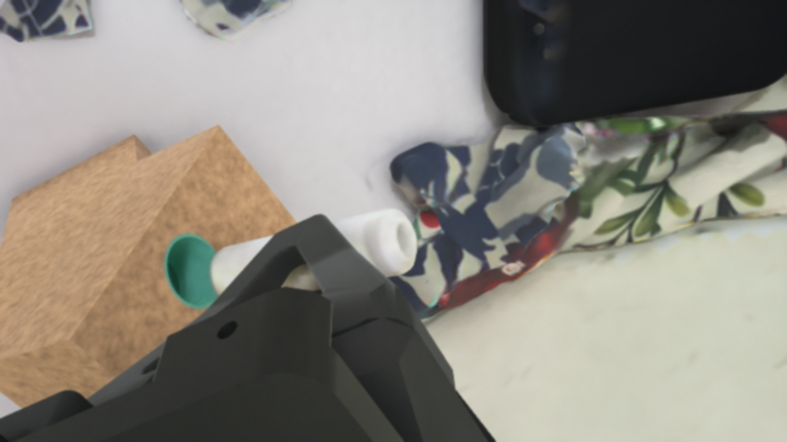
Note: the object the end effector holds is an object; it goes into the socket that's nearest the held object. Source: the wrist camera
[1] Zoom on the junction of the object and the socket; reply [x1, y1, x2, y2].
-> [150, 110, 440, 400]
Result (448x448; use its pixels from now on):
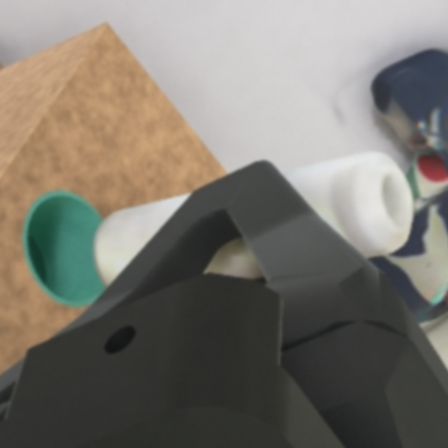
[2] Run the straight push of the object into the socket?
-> Not yet. Tilt the object's back end 4 degrees toward the top of the picture, pivoting on its leading end. Shift the object 4 mm toward the top of the picture and 7 mm to the near side. Then slide it straight in.
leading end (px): [117, 257]
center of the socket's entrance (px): [70, 248]
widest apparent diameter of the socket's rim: 109 px
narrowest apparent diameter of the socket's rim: 79 px
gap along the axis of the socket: 3 mm
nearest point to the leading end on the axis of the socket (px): [82, 244]
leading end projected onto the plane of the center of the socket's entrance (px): [105, 261]
